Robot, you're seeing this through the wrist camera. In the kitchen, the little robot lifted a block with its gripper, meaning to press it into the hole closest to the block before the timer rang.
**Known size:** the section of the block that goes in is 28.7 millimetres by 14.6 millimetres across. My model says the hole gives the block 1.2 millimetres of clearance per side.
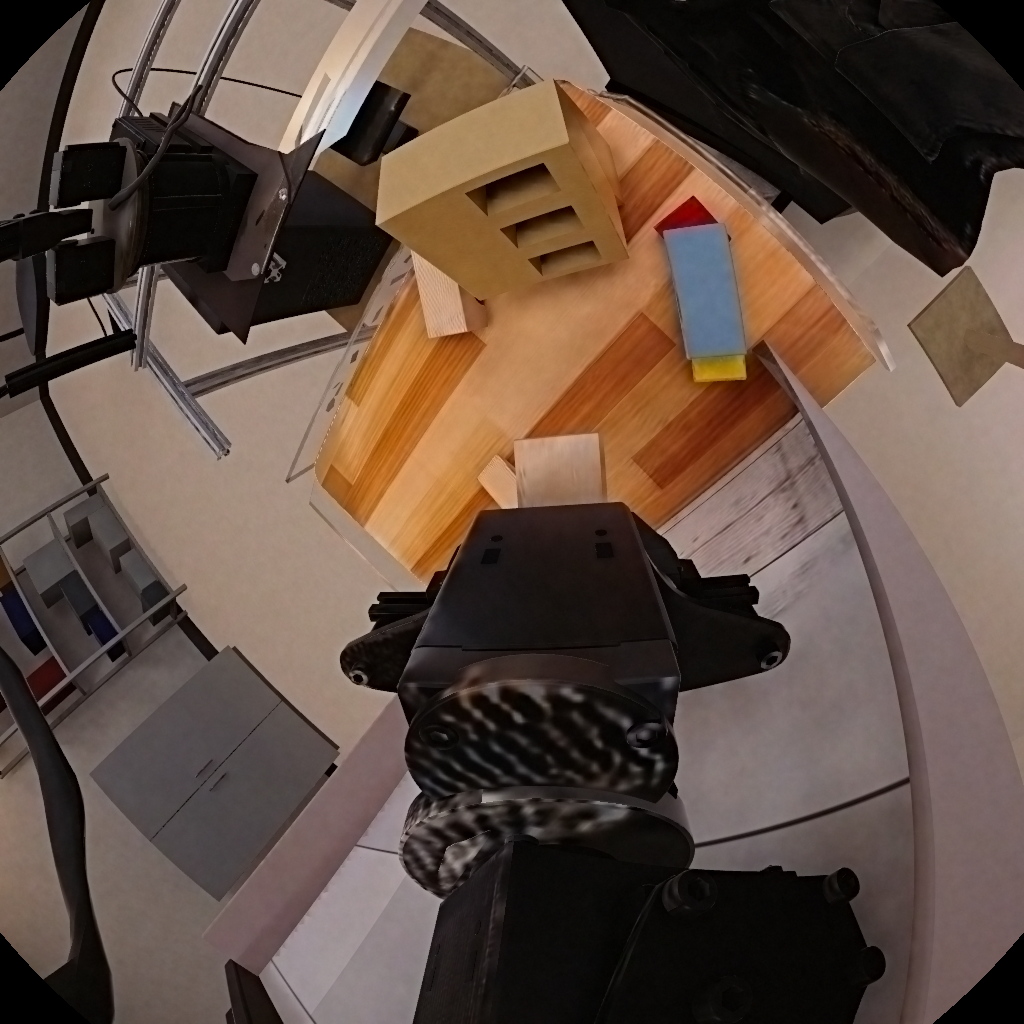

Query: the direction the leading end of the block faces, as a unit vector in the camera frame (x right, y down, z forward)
[-0.07, -0.99, -0.07]
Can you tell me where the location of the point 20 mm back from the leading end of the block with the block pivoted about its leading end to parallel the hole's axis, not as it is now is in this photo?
(564, 494)
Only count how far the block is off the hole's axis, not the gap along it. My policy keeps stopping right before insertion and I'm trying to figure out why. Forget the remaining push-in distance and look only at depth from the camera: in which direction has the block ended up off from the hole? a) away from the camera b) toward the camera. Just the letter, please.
b
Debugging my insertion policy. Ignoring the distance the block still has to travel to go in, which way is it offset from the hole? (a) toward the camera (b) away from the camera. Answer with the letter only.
a
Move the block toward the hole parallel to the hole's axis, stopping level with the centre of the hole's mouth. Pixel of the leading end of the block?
(535, 224)
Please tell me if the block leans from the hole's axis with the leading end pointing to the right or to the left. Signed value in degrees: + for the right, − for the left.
1.0
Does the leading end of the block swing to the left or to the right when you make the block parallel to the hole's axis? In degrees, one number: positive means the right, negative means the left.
-1.0
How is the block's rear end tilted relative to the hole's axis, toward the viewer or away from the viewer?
Away
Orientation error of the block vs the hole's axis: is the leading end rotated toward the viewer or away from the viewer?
Toward
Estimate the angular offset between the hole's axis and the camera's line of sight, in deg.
51.4 degrees
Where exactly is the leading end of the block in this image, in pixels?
(559, 436)
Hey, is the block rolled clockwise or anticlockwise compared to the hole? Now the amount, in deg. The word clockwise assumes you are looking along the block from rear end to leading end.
Clockwise, 7.9 degrees
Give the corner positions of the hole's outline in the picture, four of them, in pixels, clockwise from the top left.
(499, 229), (571, 205), (585, 228), (517, 248)
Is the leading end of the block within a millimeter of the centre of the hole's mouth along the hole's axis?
No
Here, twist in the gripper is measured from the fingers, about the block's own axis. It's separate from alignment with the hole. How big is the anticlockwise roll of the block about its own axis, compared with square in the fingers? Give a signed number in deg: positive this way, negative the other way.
10.8
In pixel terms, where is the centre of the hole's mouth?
(542, 227)
